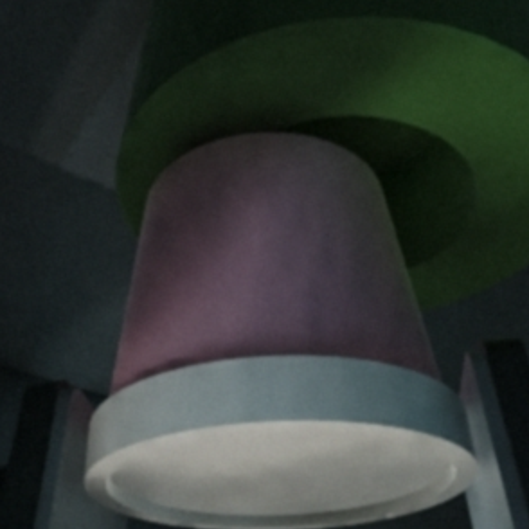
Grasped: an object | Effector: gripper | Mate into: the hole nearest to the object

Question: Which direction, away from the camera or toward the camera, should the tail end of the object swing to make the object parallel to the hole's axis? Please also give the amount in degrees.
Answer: toward, 1°
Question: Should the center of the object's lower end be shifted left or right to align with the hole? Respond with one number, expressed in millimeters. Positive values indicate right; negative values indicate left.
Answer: 15
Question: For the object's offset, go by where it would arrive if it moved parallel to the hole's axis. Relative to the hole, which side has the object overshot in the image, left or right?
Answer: Left
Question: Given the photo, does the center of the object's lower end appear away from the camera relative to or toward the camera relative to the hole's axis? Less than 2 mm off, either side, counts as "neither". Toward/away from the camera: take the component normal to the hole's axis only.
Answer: toward
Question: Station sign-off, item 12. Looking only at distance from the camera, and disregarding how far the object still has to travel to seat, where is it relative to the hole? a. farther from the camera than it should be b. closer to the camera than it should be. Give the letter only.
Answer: b
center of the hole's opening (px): (341, 210)
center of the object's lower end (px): (264, 214)
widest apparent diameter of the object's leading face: 238 px
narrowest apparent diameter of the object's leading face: 144 px
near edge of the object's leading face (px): (258, 132)
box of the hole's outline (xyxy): [211, 116, 478, 280]
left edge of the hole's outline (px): (212, 210)
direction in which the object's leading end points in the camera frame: [-0.02, -0.82, 0.57]
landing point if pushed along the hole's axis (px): (264, 197)
